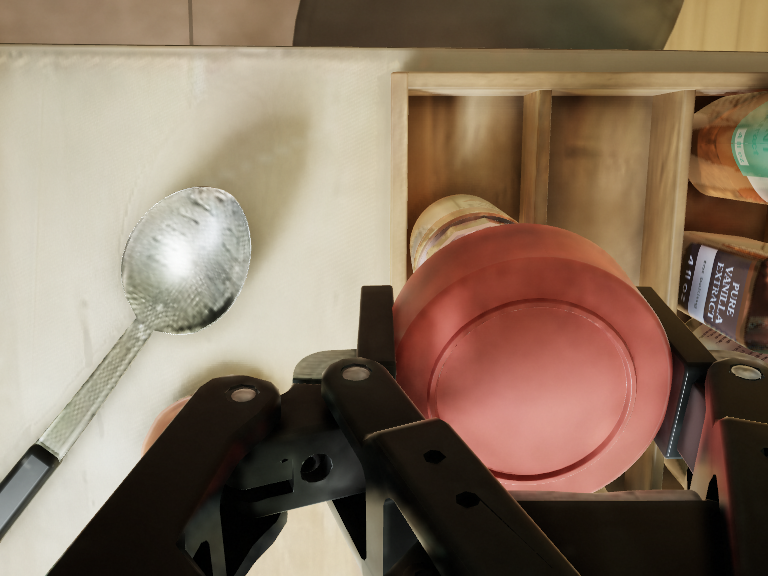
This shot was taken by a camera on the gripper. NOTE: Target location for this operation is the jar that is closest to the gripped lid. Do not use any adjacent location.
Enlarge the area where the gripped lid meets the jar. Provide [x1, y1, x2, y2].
[260, 80, 700, 520]
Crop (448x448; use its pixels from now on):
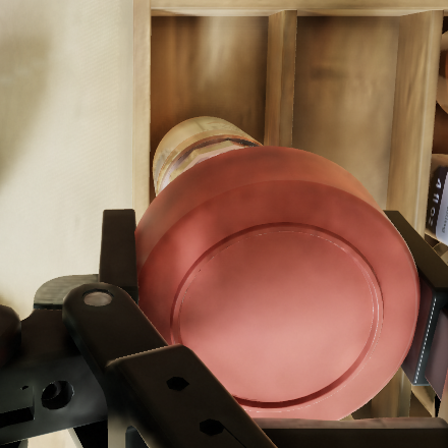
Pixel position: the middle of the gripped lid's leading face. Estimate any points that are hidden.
[258, 273]
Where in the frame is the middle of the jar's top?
[233, 215]
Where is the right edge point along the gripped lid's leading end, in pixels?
[391, 273]
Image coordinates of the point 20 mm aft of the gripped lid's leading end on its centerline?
[277, 321]
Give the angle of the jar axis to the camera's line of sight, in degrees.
14 degrees
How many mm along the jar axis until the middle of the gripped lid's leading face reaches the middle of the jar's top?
Unclear from nearly end-on: about 96 to 123 mm. A side view would help.
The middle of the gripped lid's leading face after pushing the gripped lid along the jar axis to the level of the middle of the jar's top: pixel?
[207, 190]
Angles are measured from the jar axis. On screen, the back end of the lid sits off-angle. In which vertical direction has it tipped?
Down
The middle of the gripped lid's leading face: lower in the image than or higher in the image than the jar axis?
Higher
